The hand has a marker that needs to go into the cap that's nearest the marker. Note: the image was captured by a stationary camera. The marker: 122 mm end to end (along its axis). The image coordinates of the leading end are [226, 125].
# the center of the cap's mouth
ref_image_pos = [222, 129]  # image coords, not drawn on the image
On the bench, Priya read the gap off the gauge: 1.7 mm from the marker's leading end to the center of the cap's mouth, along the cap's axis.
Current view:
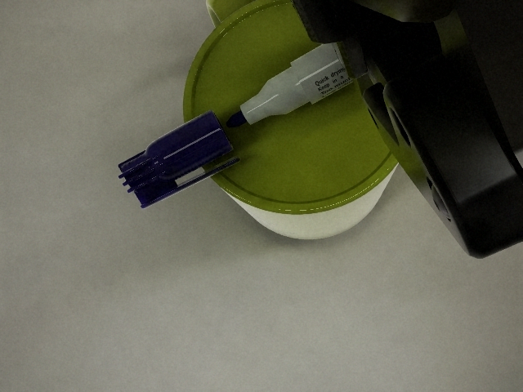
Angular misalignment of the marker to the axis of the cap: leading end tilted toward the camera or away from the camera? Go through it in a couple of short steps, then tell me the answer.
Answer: If it were straight, the marker would be seen about 88° from end-on
It's seen about 78° from end-on
Its tail end leans 88 - 78 = 10° toward the camera, so its leading end points away from the camera
Final answer: Away

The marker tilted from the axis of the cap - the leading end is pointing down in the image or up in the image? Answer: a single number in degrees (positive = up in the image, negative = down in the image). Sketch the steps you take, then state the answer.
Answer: Leading end at [226, 125]
30 mm back along its center line: [305, 81]
If it were straight, that would be at [305, 83]
The difference has a component of 1.7 px up in the image
At about 3.08 px/mm, that's 1.7 / 3.08 = 0.6 mm
Its tail end leans asin(0.6 / 30) = 1° that way, so its leading end points down in the image
Final answer: -1

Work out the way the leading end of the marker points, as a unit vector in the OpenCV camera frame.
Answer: [-0.87, 0.45, 0.22]

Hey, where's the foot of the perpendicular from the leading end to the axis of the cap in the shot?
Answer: [227, 126]
